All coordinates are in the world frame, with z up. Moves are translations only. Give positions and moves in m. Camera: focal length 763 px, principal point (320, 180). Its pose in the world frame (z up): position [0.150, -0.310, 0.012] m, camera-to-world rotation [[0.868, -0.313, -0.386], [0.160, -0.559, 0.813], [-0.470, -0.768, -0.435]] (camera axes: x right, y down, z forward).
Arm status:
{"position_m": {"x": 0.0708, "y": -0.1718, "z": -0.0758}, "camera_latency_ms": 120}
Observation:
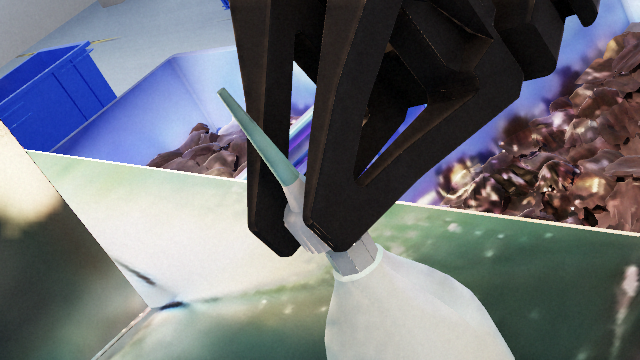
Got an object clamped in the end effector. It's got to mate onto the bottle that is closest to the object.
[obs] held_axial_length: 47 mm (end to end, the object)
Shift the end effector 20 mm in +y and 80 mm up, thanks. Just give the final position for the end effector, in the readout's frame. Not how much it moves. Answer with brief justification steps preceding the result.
Now at {"x": 0.0708, "y": -0.1718, "z": -0.0758}
Move by {"x": 0.0000, "y": 0.0200, "z": 0.0800}
x: 0.0708 + 0.0000 = 0.0708
y: -0.1718 + 0.0200 = -0.1518
z: -0.0758 + 0.0800 = 0.0042
Final answer: {"x": 0.0708, "y": -0.1518, "z": 0.0042}
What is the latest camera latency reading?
120 ms
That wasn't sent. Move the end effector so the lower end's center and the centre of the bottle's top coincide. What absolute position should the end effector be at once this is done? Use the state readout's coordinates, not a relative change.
{"x": 0.0727, "y": -0.1721, "z": -0.0789}
